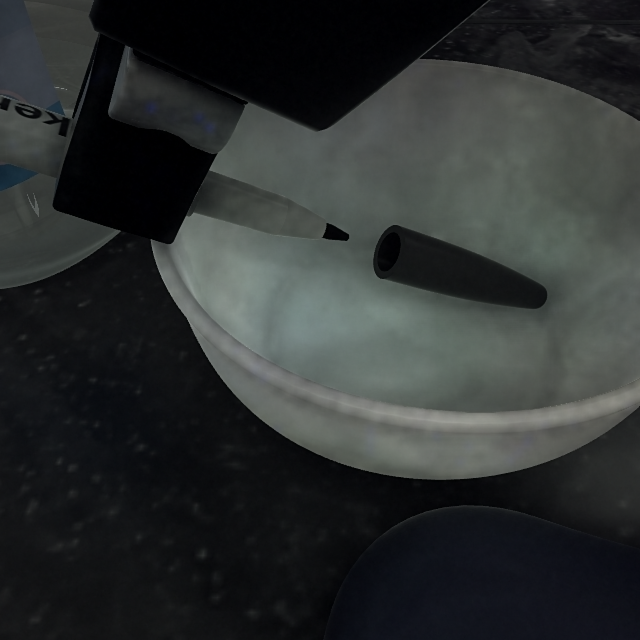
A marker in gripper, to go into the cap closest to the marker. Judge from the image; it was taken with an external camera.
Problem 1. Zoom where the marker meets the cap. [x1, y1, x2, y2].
[200, 130, 420, 350]
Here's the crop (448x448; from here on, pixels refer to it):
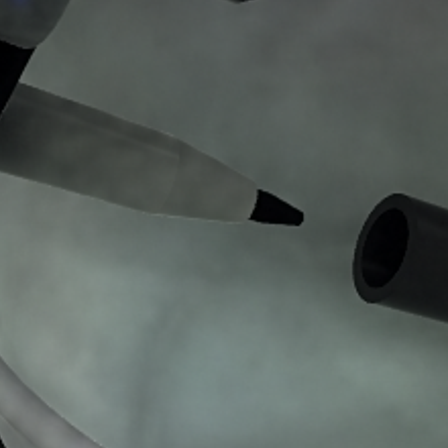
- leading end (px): [304, 220]
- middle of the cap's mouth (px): [384, 248]
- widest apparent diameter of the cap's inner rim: 83 px
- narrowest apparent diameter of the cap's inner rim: 42 px
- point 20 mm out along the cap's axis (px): [230, 201]
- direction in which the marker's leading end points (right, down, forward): [0.88, 0.21, 0.43]
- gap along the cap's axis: 12.0 mm
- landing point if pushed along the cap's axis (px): [395, 247]
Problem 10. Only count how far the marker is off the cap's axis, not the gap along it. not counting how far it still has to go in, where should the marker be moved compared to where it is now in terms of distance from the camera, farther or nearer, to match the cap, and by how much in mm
farther, 2.2 mm
